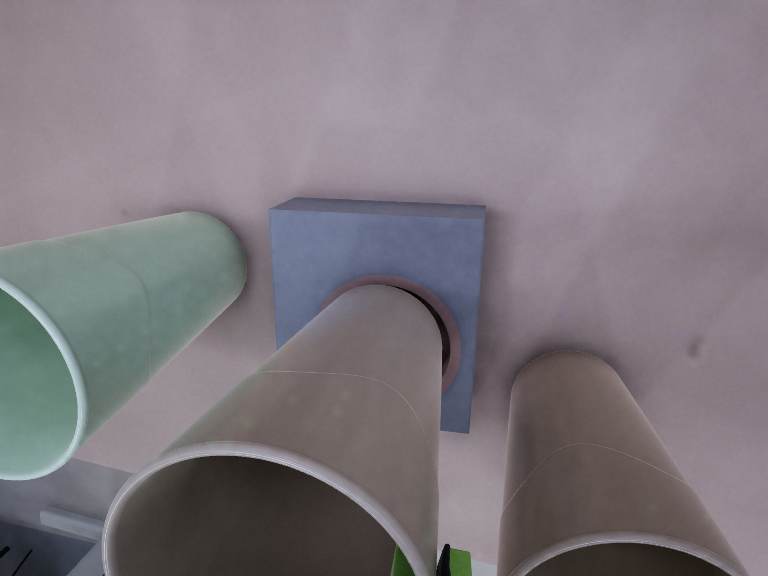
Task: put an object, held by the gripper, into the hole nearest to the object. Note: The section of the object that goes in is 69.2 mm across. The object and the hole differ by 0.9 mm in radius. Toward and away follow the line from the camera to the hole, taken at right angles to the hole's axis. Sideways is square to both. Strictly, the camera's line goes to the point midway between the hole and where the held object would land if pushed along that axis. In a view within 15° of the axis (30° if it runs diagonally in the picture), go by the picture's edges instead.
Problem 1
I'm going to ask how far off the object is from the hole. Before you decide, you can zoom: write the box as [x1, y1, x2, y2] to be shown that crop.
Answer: [110, 136, 550, 576]
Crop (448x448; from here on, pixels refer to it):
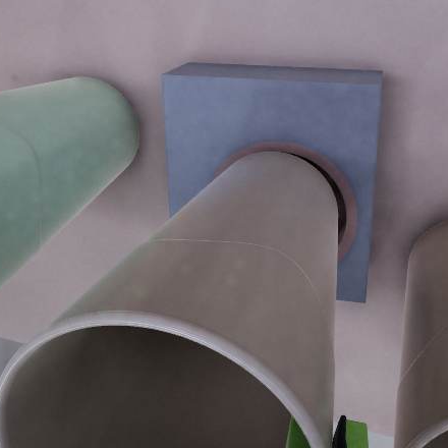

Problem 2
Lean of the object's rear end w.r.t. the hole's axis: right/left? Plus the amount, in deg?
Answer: 0°

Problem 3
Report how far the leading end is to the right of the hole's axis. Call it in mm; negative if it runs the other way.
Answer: -3.3

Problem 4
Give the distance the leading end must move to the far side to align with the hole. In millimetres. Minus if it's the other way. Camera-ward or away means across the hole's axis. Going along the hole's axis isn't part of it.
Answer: 3.5

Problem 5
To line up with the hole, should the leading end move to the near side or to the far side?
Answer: Far side

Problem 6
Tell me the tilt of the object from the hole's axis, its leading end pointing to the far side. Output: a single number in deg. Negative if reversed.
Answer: 0
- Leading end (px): x=275, y=210
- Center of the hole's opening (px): x=280, y=214
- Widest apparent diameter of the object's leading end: 125 px
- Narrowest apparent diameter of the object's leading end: 112 px
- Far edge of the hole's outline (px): x=256, y=265
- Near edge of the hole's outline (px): x=306, y=158
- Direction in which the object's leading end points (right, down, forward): [0.19, -0.31, 0.93]
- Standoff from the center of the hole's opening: 5.3 mm
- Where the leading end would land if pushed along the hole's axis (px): x=277, y=206
